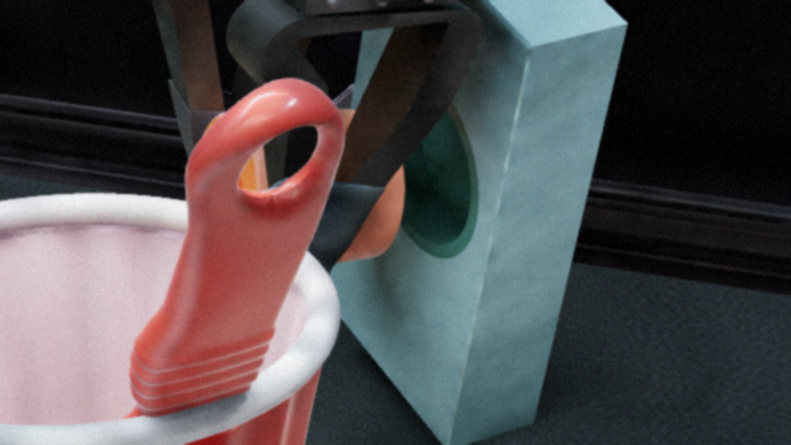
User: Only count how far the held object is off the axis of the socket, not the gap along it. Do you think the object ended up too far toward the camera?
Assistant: No

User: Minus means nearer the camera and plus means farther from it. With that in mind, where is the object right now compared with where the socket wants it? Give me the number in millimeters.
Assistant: +6.3 mm

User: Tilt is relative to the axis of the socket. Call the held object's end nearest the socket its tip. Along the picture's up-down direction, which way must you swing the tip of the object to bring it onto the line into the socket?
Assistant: Upward

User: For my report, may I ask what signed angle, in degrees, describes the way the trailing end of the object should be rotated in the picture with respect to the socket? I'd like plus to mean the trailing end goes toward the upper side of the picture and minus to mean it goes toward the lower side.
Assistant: -11.5°

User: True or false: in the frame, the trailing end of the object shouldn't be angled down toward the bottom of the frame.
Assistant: False

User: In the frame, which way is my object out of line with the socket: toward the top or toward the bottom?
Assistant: bottom
